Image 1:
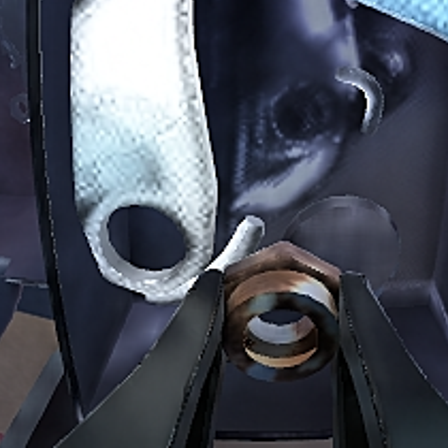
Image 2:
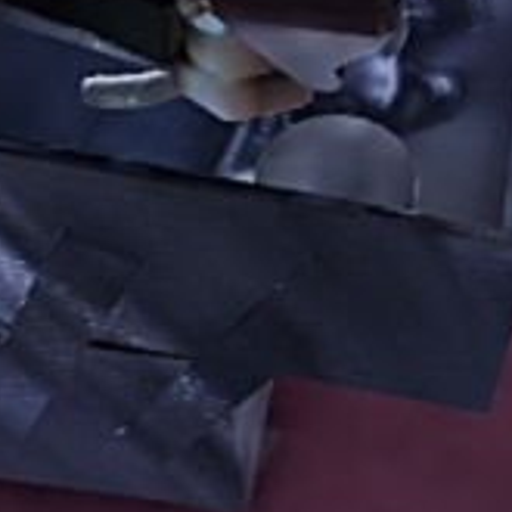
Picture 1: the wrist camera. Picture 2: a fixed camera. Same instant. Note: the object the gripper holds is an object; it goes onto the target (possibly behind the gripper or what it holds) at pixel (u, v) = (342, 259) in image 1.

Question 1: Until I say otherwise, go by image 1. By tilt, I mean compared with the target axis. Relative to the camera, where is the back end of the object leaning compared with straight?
Toward the camera
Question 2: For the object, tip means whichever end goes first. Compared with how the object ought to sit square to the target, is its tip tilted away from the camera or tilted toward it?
Away from the camera
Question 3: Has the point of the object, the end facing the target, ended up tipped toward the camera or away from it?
Away from it
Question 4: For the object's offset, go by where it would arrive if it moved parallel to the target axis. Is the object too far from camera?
No
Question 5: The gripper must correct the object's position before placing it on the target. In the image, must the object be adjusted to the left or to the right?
To the right
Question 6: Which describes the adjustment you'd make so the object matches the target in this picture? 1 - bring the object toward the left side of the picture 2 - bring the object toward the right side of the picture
2
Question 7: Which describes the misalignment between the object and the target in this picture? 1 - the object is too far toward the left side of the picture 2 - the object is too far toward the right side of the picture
1
